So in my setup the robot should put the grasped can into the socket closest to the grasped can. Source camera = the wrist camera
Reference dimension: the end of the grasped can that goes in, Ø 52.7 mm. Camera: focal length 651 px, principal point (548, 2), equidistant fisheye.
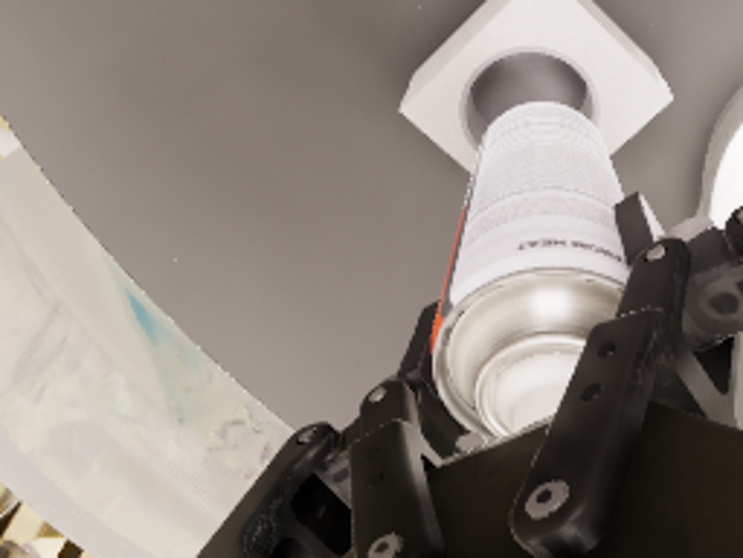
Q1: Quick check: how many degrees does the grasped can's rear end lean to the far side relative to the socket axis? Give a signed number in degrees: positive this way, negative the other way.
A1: -9
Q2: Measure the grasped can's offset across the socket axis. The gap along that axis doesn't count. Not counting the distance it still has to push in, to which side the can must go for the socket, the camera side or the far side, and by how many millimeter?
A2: To the camera side, 17.2 mm.
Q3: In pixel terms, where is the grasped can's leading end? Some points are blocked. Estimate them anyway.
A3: (542, 161)
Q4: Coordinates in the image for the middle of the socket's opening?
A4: (529, 112)
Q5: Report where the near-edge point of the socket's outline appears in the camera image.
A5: (526, 51)
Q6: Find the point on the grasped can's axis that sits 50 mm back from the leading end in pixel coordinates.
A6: (544, 208)
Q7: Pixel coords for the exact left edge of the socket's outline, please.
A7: (465, 115)
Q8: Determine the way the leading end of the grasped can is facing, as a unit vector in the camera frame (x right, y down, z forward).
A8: [-0.02, -0.09, 1.00]
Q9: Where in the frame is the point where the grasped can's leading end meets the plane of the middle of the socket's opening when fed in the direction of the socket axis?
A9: (541, 148)
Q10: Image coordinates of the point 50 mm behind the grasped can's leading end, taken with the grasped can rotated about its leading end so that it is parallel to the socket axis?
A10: (547, 229)
